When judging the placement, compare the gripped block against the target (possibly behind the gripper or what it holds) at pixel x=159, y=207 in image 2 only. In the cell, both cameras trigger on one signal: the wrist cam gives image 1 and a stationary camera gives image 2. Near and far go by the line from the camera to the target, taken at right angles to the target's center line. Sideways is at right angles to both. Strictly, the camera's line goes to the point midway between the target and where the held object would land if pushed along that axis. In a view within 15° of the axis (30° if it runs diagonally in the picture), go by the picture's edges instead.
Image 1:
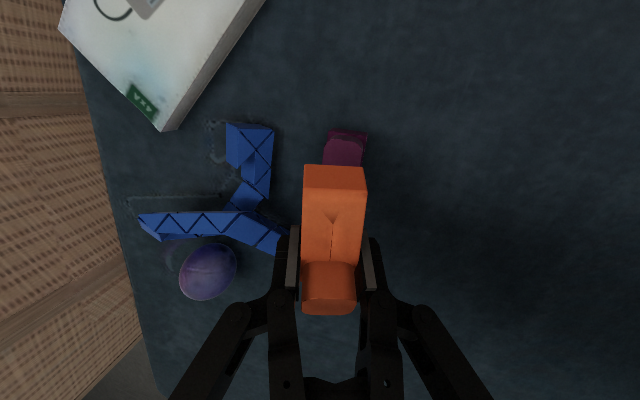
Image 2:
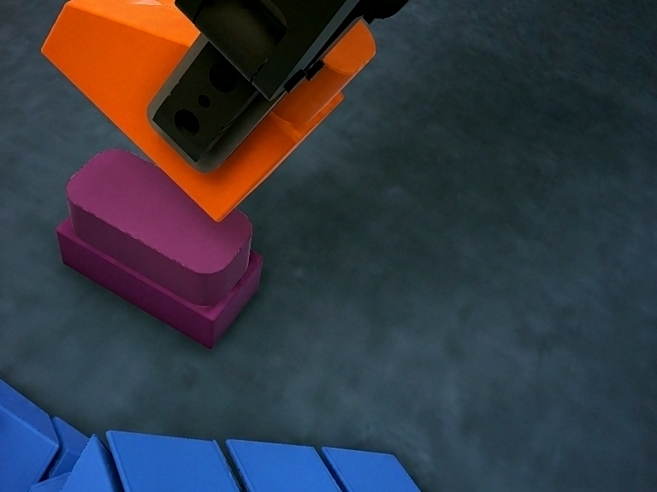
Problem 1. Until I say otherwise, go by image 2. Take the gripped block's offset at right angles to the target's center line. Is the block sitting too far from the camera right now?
No

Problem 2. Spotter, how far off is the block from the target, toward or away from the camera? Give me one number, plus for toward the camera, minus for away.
+1.3 mm

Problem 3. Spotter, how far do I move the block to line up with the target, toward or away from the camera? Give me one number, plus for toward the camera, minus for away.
-1.3 mm

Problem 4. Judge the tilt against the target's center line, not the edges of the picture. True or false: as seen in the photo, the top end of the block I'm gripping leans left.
False

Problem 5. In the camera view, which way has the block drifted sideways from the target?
To the right

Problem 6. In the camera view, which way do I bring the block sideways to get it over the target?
To the left

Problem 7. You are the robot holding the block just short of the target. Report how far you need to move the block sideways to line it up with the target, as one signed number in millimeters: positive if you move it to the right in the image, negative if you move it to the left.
-1.6 mm
